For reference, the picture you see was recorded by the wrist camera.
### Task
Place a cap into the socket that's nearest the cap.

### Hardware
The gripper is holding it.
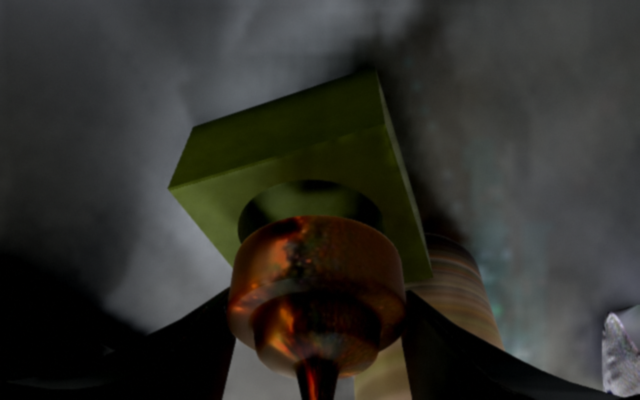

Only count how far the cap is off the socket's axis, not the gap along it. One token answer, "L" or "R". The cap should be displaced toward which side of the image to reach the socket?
L
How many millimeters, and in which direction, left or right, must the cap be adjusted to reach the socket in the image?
3 mm, left
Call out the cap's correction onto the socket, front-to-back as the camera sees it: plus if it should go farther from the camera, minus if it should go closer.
+7 mm
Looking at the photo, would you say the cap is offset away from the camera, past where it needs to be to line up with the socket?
No
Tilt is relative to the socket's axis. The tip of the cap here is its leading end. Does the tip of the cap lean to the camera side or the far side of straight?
It leans to the camera side, by 2°.
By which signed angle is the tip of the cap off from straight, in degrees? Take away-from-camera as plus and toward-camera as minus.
-2°
